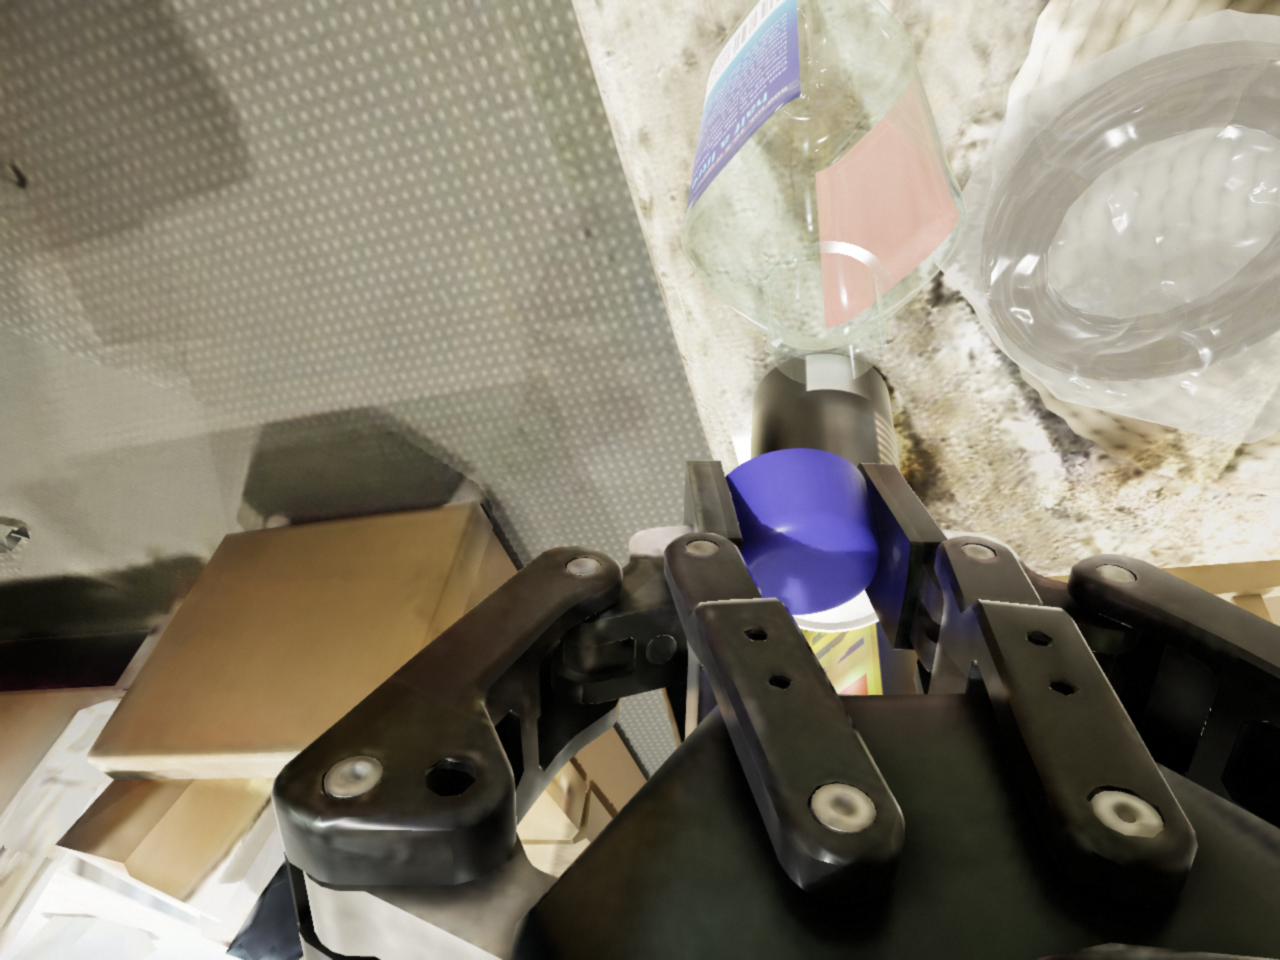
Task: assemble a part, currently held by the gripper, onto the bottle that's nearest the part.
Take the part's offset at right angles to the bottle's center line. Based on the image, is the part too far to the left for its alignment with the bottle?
Yes
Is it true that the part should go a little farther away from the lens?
No
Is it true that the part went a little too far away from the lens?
Yes
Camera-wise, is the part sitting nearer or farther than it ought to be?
farther
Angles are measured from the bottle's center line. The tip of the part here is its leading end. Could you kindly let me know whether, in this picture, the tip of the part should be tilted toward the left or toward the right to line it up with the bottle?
The tip should be tilted toward the right.
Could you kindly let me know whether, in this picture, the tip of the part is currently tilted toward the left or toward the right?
The tip is tilted toward the left.
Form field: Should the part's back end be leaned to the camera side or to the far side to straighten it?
The back end should be leaned 3° to the camera side.
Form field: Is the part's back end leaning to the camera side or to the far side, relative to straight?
The back end leans 3° to the far side.
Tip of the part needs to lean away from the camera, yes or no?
Yes
